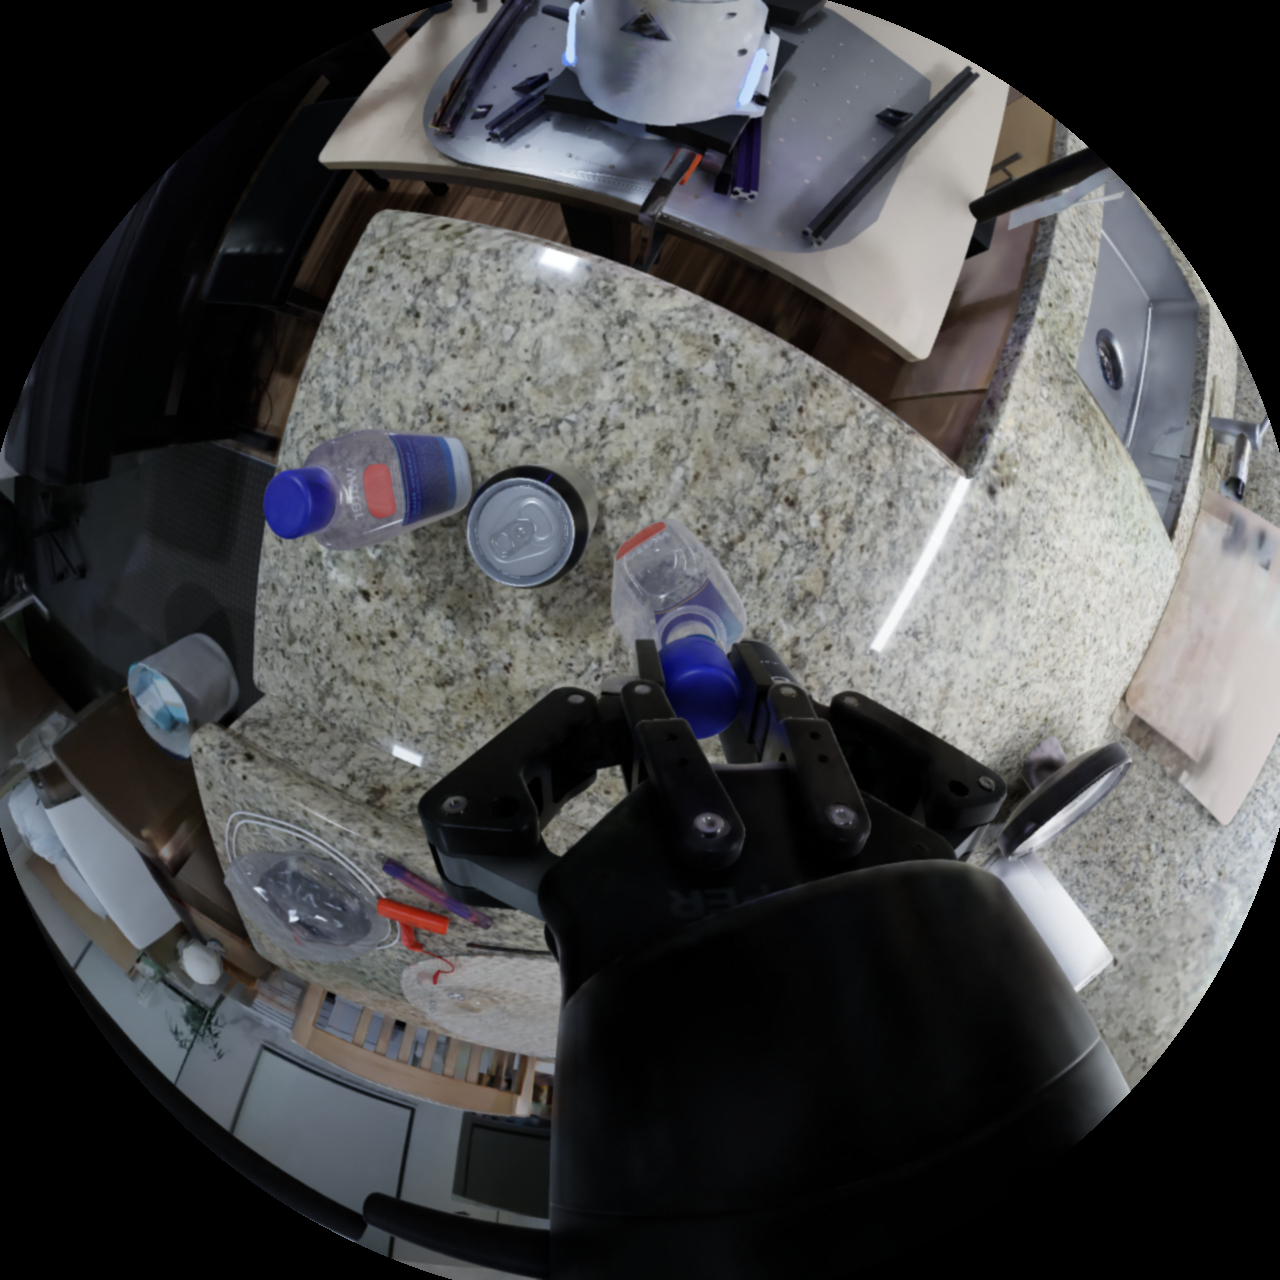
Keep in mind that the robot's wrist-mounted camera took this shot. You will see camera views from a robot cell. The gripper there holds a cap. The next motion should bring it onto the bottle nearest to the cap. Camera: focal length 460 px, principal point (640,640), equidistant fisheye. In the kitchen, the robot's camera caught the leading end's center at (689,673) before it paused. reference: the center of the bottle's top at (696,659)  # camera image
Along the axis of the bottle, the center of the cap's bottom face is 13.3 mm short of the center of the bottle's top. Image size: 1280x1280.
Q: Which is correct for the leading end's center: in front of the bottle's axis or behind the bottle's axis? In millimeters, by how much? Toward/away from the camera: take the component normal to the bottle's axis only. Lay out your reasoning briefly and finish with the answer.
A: Leading end at (689,673), bottle at (696,659)
Gap along the axis ≈ 13.3 mm
Pushed straight on, it lands at (685,658)
Its miss has a component of 4.0 px toward the viewer
Scale that way ≈ 2.24 px/mm
Offset = 4.0 / 2.24 = 1.8 mm
=> in front, 1.8 mm
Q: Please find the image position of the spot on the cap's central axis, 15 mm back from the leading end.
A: (696,694)
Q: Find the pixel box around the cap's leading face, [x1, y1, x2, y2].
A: [648, 636, 729, 707]
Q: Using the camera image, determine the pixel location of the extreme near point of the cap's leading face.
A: (677,638)
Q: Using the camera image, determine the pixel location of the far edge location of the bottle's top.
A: (704,685)
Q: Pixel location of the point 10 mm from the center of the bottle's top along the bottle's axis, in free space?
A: (700,670)
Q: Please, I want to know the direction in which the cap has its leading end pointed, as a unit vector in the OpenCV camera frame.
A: [-0.06, -0.41, 0.91]
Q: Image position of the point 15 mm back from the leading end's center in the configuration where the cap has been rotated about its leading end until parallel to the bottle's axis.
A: (695,692)
